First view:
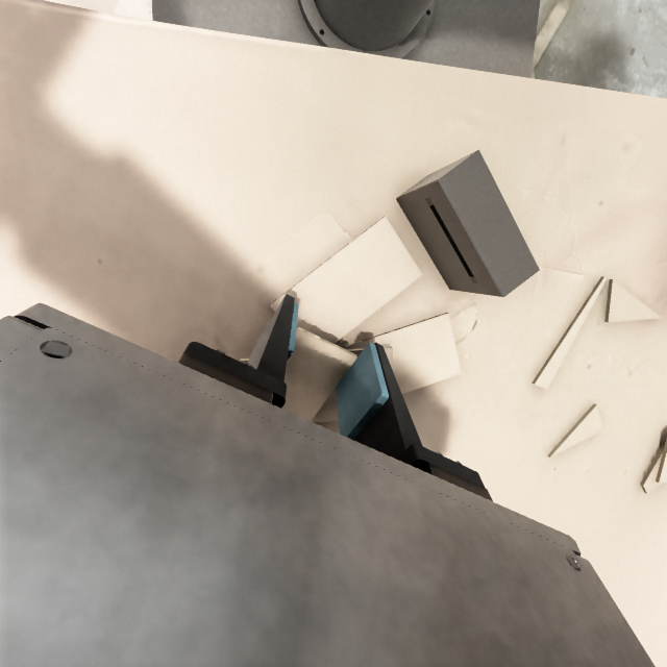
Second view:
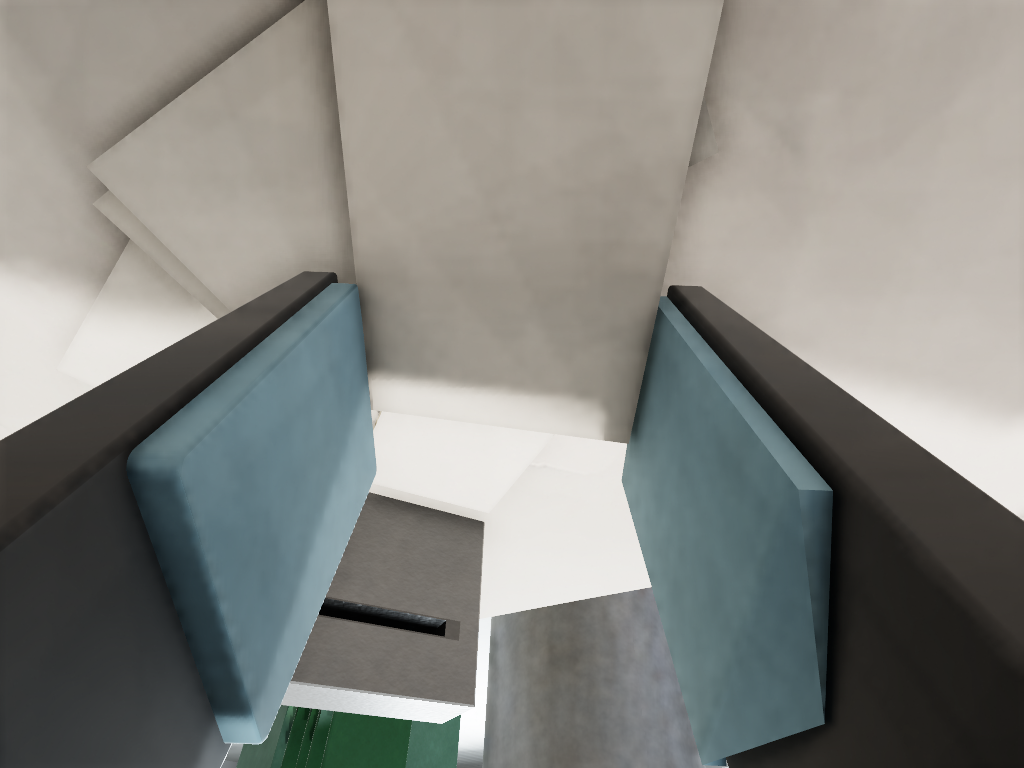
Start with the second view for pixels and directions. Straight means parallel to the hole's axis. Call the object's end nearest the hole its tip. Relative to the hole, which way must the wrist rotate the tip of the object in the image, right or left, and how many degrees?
Left, 23 degrees

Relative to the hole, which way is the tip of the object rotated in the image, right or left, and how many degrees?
Right, 23 degrees

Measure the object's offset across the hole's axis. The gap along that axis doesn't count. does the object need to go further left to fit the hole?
no

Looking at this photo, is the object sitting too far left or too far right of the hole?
It's sitting too far left.

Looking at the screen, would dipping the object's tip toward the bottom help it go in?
No

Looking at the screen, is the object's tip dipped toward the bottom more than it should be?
Yes

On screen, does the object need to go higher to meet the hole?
No

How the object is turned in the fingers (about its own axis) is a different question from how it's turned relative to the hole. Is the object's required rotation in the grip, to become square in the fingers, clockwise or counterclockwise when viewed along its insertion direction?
Counterclockwise

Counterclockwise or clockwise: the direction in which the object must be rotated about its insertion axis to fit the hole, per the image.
counterclockwise
